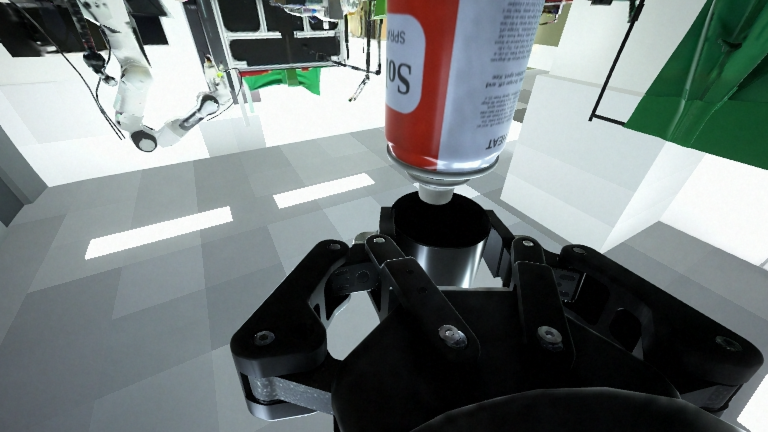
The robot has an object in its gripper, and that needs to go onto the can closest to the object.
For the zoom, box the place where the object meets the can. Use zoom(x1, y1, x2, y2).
zoom(360, 150, 510, 300)
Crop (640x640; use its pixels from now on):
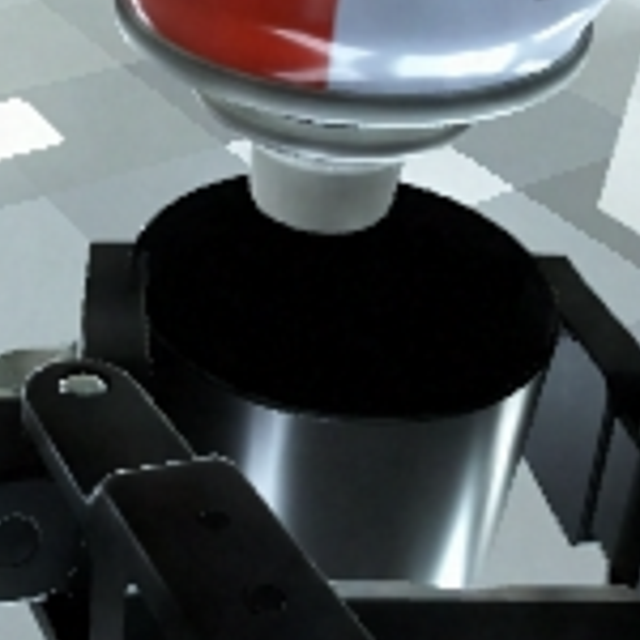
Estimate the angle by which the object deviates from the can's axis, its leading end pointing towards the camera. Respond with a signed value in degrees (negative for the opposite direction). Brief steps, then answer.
Leading end at (340, 277)
30 mm back along its center line: (311, 454)
If it were straight, that would be at (311, 454)
The difference has a component of 0.4 px closer to the camera
At about 4.99 px/mm, that's 0.4 / 4.99 = 0.1 mm
Its tail end leans asin(0.1 / 30) = 0° that way
So: 0
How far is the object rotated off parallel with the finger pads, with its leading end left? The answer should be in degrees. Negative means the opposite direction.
0
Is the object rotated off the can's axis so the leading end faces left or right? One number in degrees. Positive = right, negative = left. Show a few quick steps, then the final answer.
Leading end at (340, 277)
30 mm back along its center line: (311, 454)
If it were straight, that would be at (311, 454)
The difference has a component of 0.5 px left
At about 7.39 px/mm, that's 0.5 / 7.39 = 0.1 mm
Its tail end leans asin(0.1 / 30) = 0° that way
So: 0
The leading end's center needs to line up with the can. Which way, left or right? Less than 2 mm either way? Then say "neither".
Left
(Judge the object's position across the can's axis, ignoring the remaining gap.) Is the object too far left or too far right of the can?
right
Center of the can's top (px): (320, 198)
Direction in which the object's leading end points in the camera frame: [0.02, -0.81, -0.59]
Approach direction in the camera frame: [0.02, -0.81, -0.59]
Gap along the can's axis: 10.8 mm
